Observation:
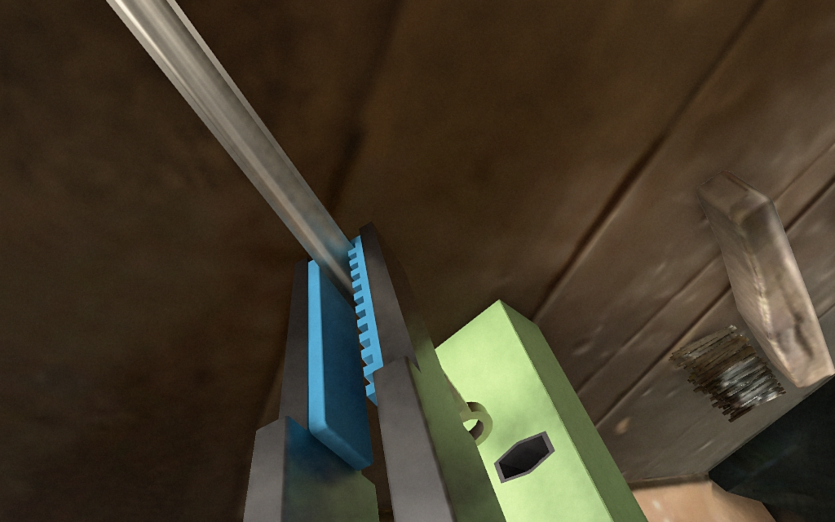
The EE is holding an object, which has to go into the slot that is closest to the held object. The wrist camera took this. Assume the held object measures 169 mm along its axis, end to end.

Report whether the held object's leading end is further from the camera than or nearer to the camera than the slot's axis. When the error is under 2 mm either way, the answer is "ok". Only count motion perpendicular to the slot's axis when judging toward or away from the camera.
further
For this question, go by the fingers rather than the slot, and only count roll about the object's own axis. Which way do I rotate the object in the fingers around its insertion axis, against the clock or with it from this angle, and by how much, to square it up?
With the clock, 9.9°
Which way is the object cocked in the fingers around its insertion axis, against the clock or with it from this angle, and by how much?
Against the clock, 9.9°
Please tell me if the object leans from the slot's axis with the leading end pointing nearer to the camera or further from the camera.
further
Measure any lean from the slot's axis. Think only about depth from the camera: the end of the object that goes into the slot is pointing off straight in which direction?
Away from the camera
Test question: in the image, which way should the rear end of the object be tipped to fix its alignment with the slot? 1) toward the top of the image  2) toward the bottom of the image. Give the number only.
2
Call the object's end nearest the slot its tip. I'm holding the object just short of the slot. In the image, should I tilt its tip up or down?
Up
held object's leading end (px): [476, 440]
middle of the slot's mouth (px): [523, 457]
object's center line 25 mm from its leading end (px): [444, 397]
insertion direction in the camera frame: [0.66, 0.44, 0.61]
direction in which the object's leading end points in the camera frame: [0.46, 0.72, 0.53]
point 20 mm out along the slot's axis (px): [490, 446]
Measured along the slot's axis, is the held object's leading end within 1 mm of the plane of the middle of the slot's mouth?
no
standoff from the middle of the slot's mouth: 17.0 mm
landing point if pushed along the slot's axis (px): [504, 449]
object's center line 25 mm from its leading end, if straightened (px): [427, 423]
